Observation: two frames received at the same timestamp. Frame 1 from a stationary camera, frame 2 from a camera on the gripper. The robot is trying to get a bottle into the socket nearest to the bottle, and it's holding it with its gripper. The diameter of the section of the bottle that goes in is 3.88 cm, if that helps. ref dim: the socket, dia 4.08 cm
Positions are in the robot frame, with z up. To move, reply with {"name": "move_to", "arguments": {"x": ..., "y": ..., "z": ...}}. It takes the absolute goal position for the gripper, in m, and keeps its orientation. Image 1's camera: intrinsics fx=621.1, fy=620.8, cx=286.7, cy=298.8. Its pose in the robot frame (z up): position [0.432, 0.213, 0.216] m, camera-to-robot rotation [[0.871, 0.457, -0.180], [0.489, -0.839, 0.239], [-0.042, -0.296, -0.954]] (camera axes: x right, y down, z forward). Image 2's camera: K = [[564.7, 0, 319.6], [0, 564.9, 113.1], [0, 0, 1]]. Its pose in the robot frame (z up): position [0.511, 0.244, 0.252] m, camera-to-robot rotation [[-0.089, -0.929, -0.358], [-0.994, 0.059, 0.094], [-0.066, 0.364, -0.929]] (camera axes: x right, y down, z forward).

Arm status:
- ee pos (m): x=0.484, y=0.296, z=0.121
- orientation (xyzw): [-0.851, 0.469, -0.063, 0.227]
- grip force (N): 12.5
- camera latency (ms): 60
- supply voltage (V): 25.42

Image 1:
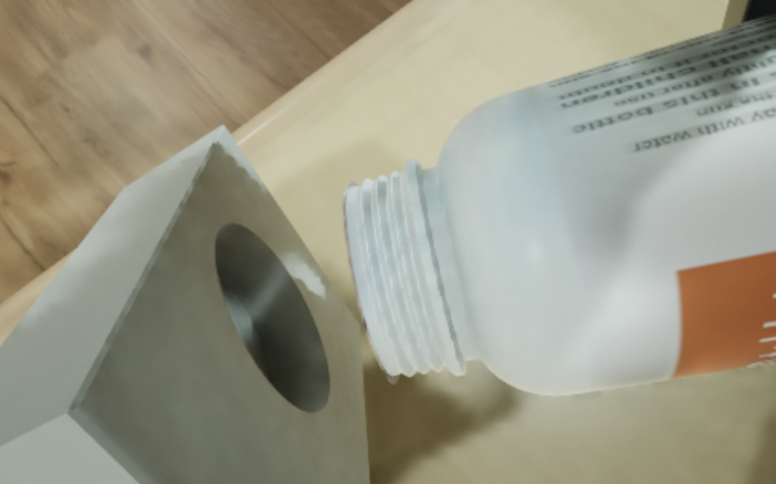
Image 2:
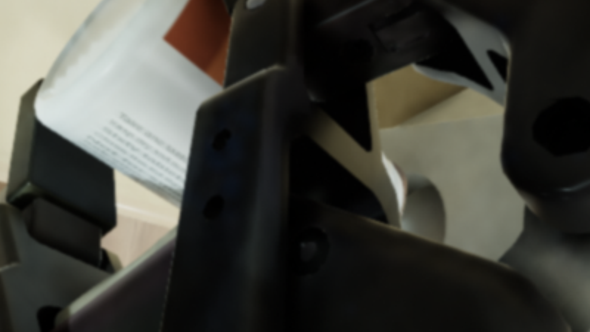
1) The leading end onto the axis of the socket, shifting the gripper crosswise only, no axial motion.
{"name": "move_to", "arguments": {"x": 0.482, "y": 0.298, "z": 0.119}}

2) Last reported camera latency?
60 ms
